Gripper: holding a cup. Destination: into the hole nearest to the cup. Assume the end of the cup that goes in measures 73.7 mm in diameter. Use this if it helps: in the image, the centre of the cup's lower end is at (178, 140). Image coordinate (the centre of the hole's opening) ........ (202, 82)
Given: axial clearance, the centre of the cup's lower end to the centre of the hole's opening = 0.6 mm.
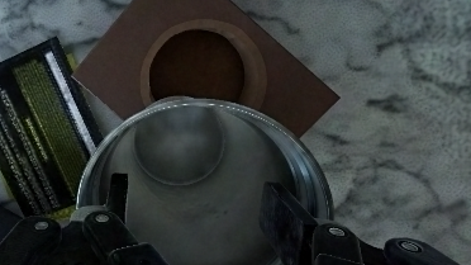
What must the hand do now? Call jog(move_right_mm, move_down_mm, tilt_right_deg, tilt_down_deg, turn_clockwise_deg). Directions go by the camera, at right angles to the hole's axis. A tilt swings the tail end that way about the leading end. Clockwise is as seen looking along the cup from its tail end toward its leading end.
jog(15.0, -40.9, -1, 0, 0)
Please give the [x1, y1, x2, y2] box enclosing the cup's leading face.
[134, 96, 223, 182]
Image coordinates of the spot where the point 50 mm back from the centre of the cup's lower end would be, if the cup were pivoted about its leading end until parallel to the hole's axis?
(184, 162)
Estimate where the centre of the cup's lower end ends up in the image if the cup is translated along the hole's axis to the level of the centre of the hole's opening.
(178, 140)
